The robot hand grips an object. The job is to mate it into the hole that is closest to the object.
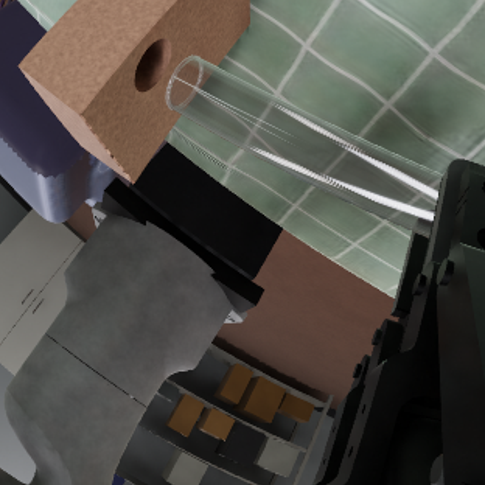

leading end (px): (183, 82)
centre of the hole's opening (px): (153, 65)
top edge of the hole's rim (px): (168, 39)
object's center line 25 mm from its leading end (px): (245, 116)
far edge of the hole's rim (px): (164, 72)
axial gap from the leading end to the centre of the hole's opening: 13.8 mm
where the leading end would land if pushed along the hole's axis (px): (152, 63)
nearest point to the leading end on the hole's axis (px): (184, 84)
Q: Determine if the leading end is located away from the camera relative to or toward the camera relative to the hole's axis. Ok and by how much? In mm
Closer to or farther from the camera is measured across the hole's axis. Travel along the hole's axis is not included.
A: toward, 1.5 mm
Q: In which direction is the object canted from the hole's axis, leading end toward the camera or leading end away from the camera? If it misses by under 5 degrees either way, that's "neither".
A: neither
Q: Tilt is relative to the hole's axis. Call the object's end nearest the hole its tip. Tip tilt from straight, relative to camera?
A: 4° away from the camera.
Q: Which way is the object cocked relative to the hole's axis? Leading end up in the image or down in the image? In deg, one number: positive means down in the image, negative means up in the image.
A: 1
